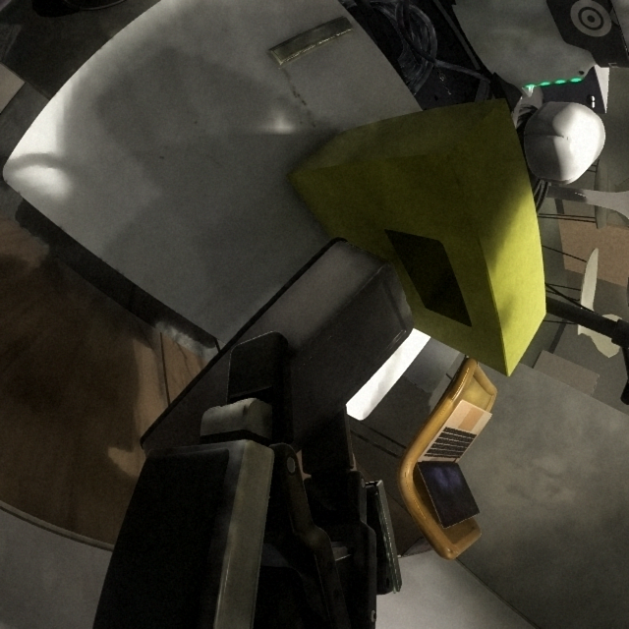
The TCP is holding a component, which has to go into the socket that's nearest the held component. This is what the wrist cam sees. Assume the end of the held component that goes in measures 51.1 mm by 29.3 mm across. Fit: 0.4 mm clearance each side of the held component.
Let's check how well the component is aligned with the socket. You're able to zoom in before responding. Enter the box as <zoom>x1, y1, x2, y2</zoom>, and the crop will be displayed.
<zoom>320, 160, 570, 410</zoom>
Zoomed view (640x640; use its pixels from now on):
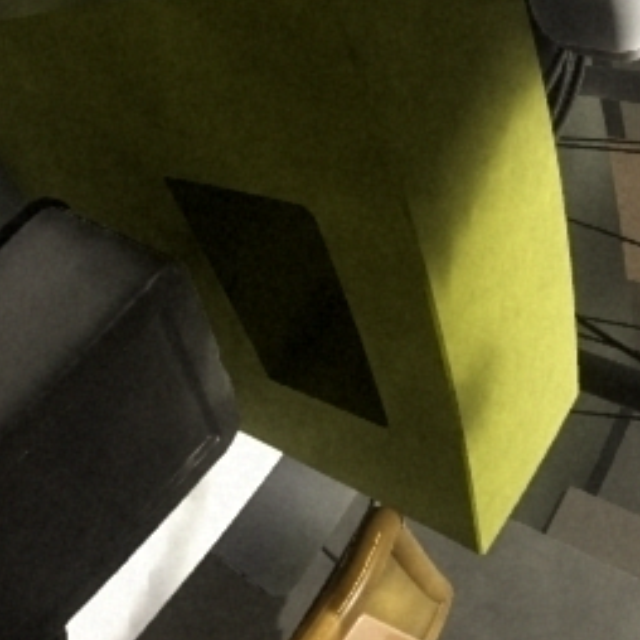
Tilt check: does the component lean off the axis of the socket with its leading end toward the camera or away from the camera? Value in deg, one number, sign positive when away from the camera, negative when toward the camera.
-1
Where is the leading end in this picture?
(160, 308)
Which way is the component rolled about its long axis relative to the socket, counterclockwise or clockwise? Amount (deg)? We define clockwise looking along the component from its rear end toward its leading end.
Clockwise, 12°
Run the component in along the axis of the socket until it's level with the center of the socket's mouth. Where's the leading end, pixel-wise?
(204, 259)
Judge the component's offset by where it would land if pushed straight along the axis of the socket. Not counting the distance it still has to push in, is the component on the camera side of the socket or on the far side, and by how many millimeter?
On the far side, 7.0 mm.
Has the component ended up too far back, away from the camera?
Yes
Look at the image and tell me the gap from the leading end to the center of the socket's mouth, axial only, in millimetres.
12.5 mm
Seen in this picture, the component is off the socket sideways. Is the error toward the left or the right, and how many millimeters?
Toward the left, 15.9 mm
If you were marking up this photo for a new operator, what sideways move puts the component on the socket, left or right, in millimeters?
Right, 15.9 mm
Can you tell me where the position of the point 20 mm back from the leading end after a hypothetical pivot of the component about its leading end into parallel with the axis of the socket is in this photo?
(83, 393)
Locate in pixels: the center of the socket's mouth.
(286, 307)
